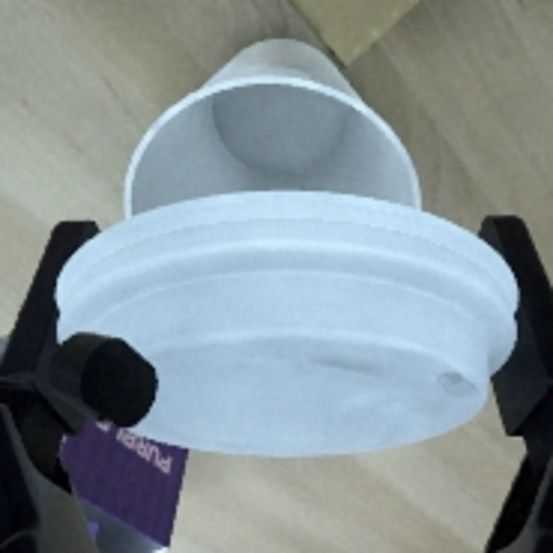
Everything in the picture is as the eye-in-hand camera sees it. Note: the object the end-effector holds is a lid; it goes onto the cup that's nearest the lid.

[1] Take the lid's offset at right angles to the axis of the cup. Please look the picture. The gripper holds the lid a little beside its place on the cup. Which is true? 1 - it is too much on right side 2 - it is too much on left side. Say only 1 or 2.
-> 1
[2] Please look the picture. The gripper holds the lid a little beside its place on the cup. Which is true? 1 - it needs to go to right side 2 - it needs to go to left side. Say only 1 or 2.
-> 2
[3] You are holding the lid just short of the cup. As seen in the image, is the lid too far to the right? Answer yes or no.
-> Yes
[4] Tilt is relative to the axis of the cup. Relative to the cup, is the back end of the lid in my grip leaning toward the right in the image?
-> Yes
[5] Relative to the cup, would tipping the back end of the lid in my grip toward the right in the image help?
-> No
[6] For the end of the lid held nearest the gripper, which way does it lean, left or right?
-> right
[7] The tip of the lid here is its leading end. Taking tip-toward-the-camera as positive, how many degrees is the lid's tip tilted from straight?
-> 20.9 degrees
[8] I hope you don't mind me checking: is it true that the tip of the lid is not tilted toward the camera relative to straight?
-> No
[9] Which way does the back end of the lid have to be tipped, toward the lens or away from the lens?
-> Toward the lens
